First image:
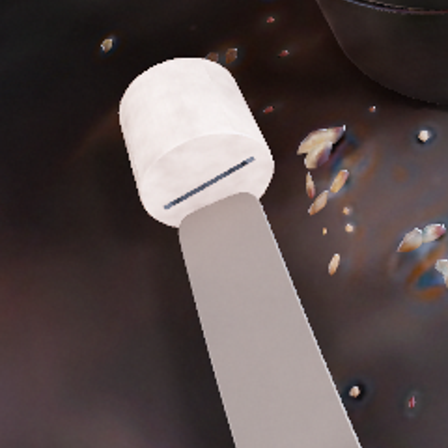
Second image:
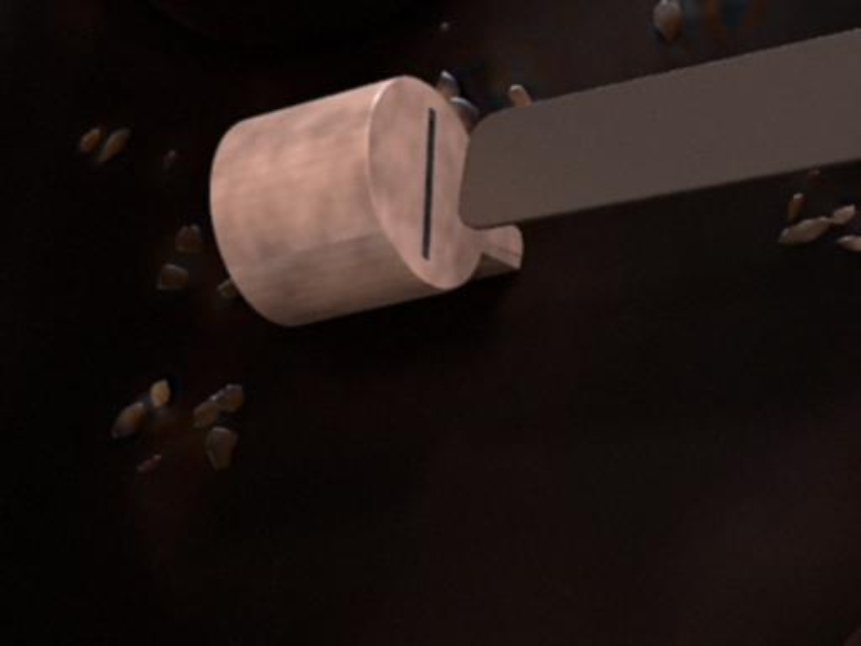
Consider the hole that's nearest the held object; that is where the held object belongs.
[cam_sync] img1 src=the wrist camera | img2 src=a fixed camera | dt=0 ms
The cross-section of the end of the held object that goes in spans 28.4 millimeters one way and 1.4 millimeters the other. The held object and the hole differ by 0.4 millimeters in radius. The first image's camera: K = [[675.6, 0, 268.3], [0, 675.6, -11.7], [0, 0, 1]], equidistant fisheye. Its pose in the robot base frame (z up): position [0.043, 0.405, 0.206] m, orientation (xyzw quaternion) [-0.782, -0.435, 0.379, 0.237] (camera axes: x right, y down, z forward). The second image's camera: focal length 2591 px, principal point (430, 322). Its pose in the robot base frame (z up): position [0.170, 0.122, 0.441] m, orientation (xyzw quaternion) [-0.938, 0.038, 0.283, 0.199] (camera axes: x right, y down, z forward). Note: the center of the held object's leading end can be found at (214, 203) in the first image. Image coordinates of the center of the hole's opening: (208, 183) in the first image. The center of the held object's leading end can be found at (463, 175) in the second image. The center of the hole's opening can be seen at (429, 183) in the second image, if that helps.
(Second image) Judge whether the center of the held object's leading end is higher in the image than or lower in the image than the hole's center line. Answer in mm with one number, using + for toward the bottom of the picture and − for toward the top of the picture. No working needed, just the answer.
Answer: 0.2
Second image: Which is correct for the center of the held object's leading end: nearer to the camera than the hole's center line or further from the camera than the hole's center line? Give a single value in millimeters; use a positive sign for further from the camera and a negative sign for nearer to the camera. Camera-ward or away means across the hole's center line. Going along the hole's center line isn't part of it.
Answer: -0.7
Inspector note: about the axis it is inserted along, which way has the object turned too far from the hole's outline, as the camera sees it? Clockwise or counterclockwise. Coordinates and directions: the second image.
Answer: clockwise
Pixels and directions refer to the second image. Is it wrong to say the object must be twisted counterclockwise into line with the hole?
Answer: No
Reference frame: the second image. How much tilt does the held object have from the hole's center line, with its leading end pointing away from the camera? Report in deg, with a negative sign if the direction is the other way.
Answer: 2
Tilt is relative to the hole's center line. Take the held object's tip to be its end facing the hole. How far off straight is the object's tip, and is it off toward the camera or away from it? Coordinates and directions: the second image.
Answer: 2°, away from the camera
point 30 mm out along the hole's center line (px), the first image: (235, 252)
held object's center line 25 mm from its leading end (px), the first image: (233, 264)
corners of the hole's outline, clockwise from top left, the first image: (169, 202), (245, 160), (247, 163), (172, 206)
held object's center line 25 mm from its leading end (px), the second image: (566, 154)
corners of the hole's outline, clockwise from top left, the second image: (428, 118), (434, 123), (429, 248), (423, 244)
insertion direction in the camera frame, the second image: [-0.84, 0.18, 0.51]
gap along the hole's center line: 8.9 mm
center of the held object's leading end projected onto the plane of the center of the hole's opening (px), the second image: (427, 184)
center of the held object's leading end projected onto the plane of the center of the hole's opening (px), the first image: (206, 183)
